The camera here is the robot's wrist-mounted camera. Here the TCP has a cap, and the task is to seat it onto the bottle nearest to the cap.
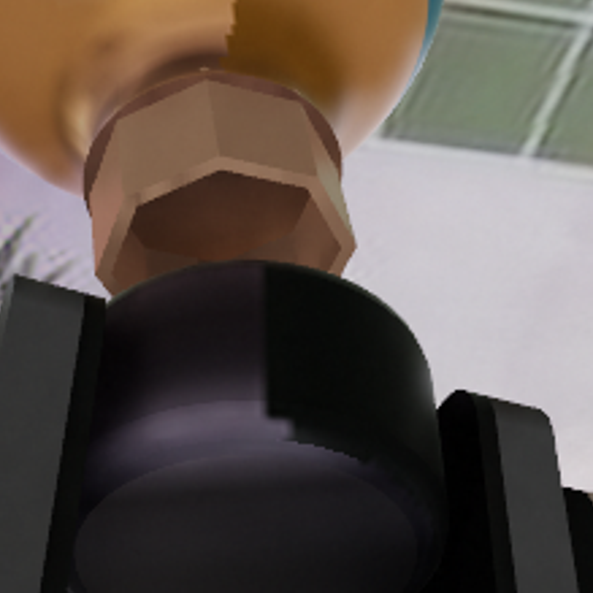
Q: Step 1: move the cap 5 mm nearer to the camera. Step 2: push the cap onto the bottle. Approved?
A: Not yet. That move goes the wrong way. Tilt the cap's rear end 6° to the right, pivoting on its leading end. Shift the cap 5 mm further from the camera. Then slide it straight on.
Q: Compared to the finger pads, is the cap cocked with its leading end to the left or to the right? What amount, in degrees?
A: 1° left
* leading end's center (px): (246, 380)
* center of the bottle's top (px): (225, 261)
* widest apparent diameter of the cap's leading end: 363 px
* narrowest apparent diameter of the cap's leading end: 243 px
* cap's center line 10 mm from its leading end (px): (246, 477)
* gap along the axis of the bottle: 20 mm
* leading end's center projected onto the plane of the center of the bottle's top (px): (221, 219)
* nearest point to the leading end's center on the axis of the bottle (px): (250, 421)
